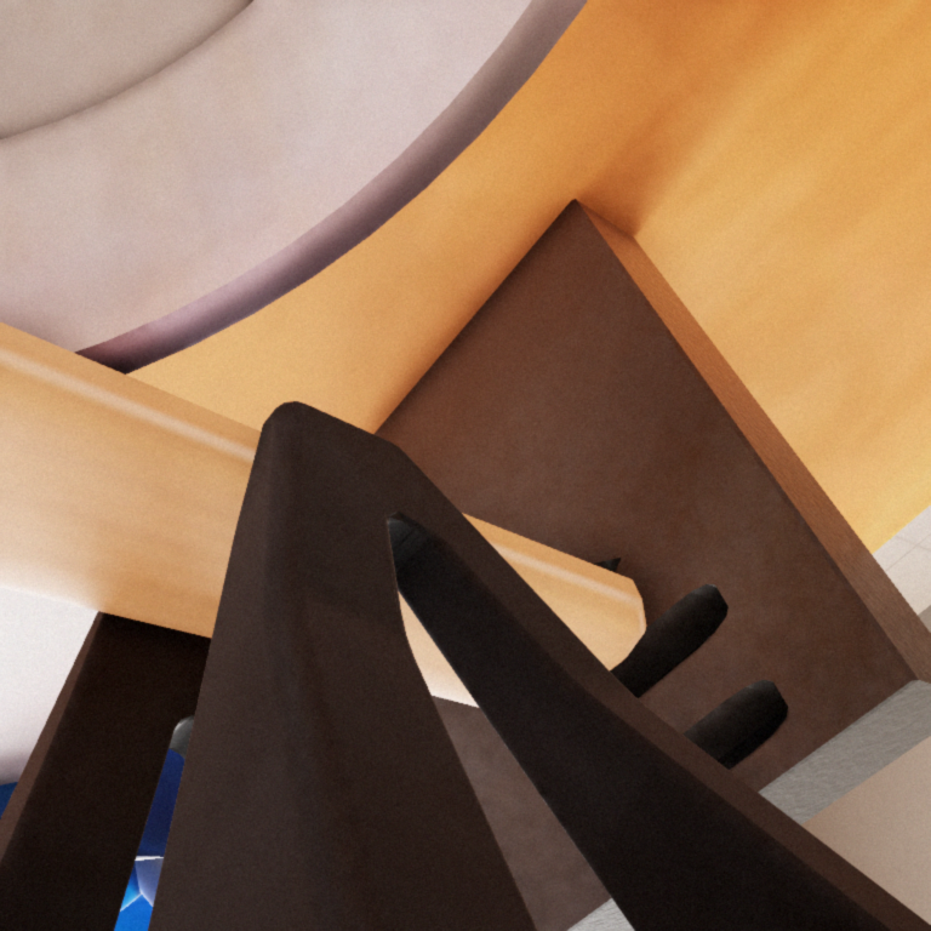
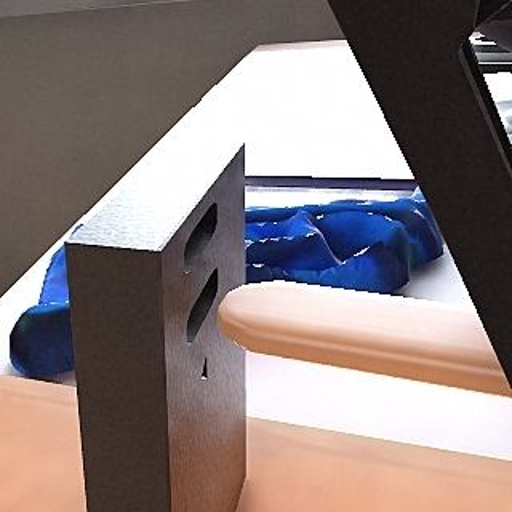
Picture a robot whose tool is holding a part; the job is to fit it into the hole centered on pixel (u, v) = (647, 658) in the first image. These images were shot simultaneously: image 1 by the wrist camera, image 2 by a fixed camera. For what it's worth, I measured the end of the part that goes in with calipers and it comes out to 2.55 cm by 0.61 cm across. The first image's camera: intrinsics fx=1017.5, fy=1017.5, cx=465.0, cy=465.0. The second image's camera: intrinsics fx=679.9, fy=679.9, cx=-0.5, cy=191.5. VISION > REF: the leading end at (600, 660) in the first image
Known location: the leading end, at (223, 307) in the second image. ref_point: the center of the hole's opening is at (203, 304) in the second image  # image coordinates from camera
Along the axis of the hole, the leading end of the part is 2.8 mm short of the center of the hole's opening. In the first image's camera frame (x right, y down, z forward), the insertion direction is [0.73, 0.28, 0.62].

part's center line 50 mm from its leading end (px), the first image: (296, 573)
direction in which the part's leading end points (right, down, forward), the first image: [0.68, 0.30, 0.67]
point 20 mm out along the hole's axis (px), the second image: (315, 318)
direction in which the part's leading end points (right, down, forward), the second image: [-0.84, -0.04, 0.55]
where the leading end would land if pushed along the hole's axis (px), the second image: (209, 305)
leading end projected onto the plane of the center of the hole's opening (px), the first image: (614, 663)
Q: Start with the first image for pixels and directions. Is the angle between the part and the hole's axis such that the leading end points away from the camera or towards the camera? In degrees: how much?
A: away, 3.7°
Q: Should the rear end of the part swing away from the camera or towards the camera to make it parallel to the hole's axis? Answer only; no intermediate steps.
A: away
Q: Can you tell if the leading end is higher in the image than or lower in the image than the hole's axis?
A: lower
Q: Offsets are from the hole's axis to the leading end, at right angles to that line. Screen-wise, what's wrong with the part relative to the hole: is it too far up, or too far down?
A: It's too far down on the screen.
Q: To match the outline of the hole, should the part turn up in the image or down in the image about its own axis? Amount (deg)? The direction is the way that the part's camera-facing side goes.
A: up, 2.0°
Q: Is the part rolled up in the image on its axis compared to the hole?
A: no
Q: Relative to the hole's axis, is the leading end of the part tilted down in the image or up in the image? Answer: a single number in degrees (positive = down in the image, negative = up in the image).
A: +1.1
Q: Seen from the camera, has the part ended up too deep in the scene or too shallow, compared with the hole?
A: Too deep
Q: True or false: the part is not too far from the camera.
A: False
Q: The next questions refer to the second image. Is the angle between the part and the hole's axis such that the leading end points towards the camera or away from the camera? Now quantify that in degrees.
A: away, 3.8°
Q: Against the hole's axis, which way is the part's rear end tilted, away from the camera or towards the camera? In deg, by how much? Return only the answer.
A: towards, 3.8°
